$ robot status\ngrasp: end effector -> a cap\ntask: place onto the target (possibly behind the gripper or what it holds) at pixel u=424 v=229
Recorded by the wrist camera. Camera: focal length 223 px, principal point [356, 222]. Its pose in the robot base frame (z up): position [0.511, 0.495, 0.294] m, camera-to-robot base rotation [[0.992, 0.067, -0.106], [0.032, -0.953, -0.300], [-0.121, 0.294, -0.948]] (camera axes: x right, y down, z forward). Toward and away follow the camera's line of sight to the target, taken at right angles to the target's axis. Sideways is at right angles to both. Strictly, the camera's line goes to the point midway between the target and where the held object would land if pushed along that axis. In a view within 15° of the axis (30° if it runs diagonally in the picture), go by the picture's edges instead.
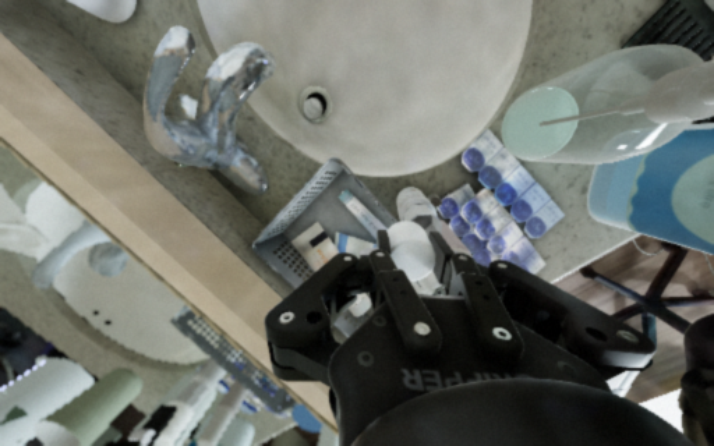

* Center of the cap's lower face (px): [404, 239]
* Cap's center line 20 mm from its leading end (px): [408, 251]
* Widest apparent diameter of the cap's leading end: 43 px
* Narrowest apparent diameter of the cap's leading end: 37 px
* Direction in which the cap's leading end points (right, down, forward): [0.07, -0.36, 0.93]
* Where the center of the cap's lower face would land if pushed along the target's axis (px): [404, 238]
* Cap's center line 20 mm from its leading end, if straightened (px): [407, 250]
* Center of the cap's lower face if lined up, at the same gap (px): [425, 231]
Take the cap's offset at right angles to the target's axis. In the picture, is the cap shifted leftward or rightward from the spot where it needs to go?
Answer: It's shifted leftward.
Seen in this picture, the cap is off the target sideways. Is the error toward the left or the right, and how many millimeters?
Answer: Toward the left, 17.3 mm
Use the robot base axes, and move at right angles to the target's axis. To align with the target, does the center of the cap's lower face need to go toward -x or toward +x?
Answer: +x
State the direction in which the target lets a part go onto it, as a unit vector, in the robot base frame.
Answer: [0.00, 0.00, -1.00]
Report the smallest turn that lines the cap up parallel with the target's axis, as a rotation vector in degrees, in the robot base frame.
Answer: [-4, -3, 0]
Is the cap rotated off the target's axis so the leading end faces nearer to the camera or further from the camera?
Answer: Nearer
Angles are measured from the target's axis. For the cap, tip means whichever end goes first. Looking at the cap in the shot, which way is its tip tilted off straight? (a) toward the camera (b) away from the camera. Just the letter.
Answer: a
